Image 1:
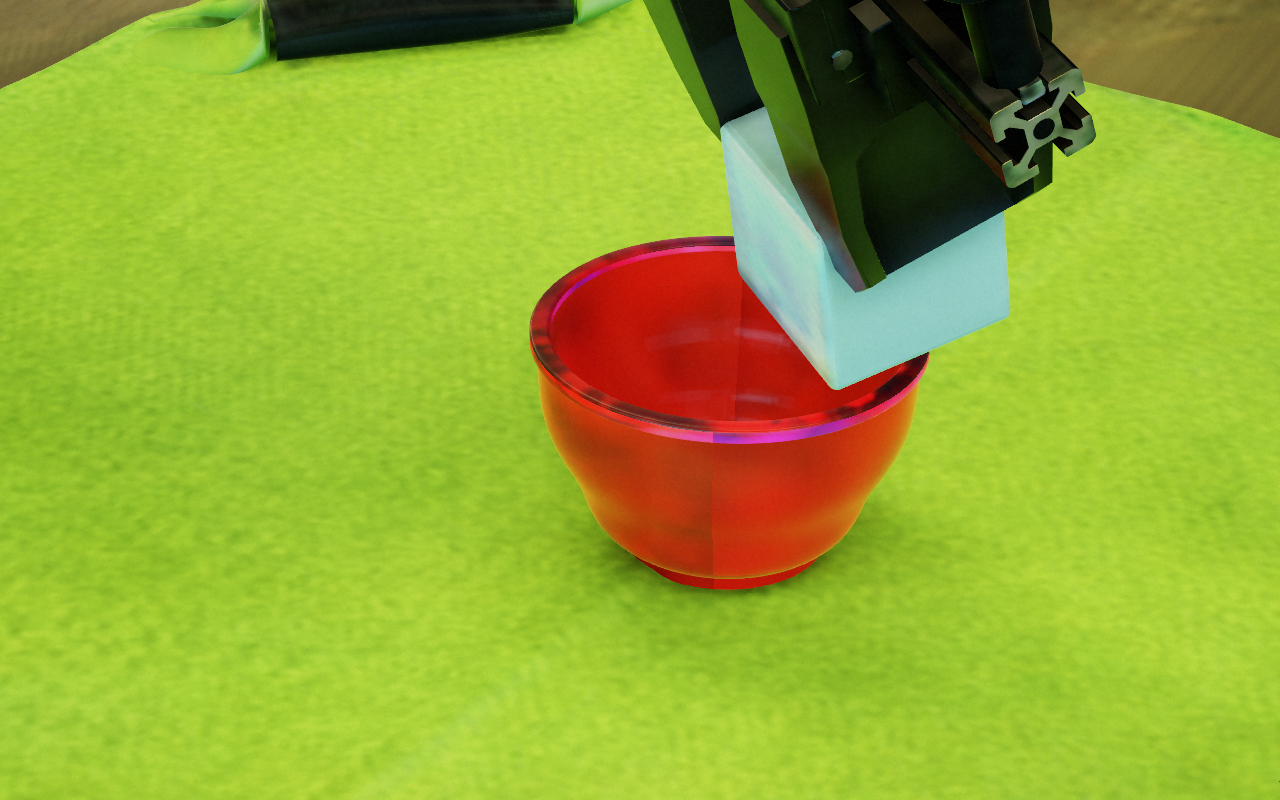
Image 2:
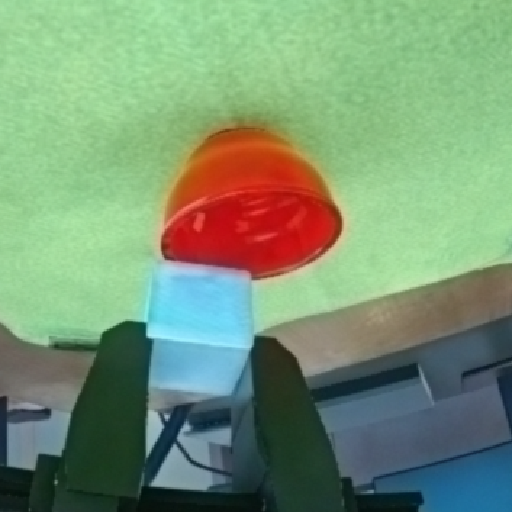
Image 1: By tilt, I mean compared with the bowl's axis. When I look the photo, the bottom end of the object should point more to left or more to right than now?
left
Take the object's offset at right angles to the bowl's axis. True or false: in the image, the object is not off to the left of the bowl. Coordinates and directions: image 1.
True
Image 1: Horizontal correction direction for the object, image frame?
left
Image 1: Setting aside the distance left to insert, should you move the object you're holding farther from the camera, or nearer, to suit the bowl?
Farther
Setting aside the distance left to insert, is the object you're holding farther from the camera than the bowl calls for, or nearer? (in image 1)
Nearer
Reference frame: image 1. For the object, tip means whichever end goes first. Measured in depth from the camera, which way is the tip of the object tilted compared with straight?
Away from the camera
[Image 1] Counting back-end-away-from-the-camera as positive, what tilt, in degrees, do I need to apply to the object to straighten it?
14 degrees
